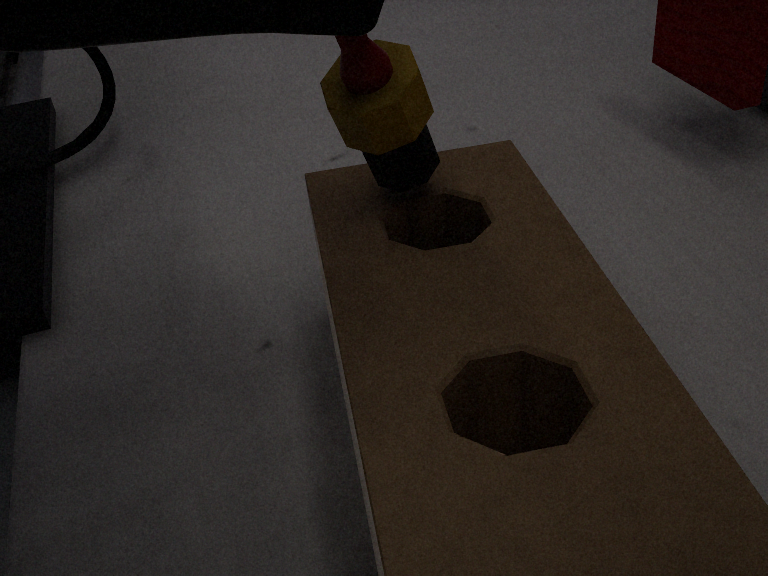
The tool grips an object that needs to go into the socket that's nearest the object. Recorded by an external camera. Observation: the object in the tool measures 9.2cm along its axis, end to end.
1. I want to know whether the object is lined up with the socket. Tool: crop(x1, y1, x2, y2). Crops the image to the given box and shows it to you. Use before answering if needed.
crop(220, 0, 650, 430)
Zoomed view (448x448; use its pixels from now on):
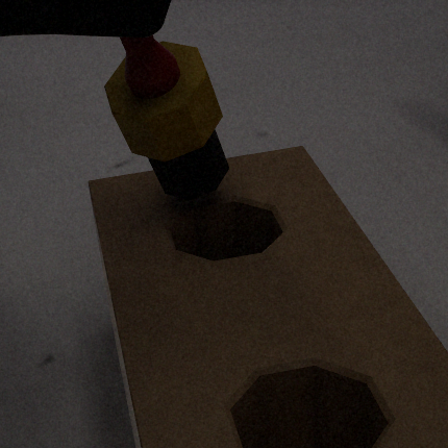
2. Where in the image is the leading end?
(194, 171)
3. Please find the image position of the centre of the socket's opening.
(225, 226)
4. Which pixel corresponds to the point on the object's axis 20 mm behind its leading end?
(168, 112)
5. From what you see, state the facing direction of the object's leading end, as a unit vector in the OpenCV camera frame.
[0.29, 0.51, 0.81]
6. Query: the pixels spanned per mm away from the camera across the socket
2.3
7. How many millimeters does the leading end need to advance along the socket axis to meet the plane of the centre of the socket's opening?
6 mm
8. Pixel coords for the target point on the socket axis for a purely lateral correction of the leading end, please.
(223, 201)
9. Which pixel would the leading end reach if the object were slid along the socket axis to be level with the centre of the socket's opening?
(196, 196)
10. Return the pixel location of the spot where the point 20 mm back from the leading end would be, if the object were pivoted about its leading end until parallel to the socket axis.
(186, 90)
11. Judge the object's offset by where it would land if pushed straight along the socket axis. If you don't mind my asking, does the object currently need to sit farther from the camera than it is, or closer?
closer
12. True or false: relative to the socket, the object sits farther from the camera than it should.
True
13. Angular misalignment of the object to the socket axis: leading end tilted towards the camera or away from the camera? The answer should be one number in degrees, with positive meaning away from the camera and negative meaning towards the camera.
+21
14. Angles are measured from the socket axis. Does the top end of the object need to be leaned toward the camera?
No
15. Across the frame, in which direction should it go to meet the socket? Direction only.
right
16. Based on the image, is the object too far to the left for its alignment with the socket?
Yes
